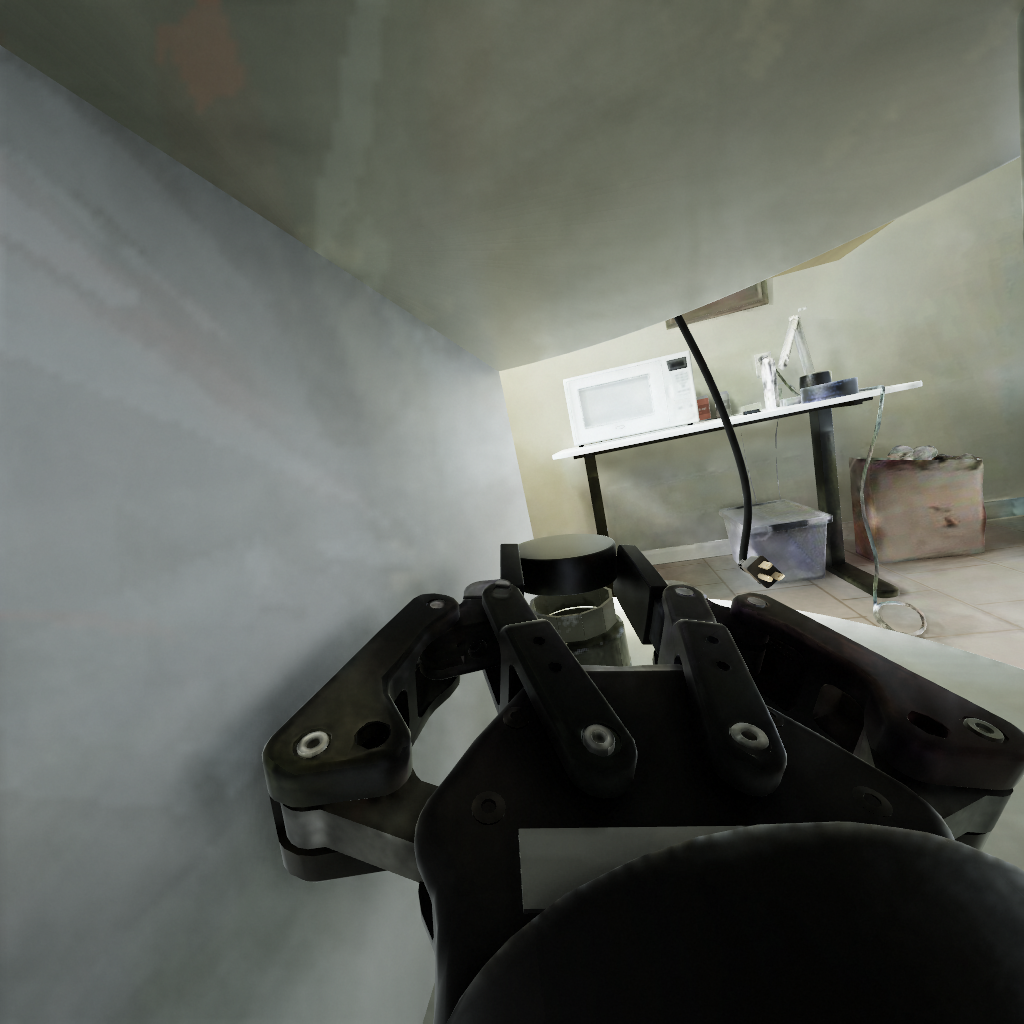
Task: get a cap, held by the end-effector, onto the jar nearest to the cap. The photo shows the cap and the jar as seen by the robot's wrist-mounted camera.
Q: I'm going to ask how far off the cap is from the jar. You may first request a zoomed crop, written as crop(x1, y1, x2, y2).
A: crop(480, 490, 670, 680)
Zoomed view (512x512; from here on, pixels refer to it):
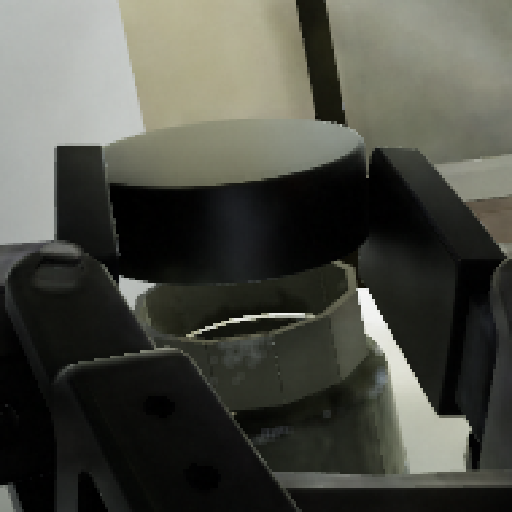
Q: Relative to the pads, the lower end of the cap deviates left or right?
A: Right
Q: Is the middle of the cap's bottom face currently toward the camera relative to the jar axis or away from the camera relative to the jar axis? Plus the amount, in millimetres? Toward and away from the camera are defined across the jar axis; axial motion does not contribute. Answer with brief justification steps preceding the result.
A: Lower end at (227, 237), jar at (242, 293)
Gap along the axis ≈ 13.2 mm
Pushed straight on, it lands at (243, 316)
Its miss has a component of 22.8 px toward the camera
Scale that way ≈ 2.31 px/mm
Offset = 22.8 / 2.31 = 9.9 mm
Answer: 9.9 mm toward
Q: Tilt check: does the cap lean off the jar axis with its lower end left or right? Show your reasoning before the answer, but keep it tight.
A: Lower end at (227, 237)
10 mm back along its center line: (220, 175)
If it were straight, that would be at (215, 176)
The difference has a component of 4.9 px right
At about 6.45 px/mm, that's 4.9 / 6.45 = 0.8 mm
Its tail end leans asin(0.8 / 10) = 5° that way, so its lower end points left
Answer: Left
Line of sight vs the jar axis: 69°
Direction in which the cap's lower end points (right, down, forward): [0.13, 0.98, 0.14]
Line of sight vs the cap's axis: 72°
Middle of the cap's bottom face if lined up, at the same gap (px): (227, 218)
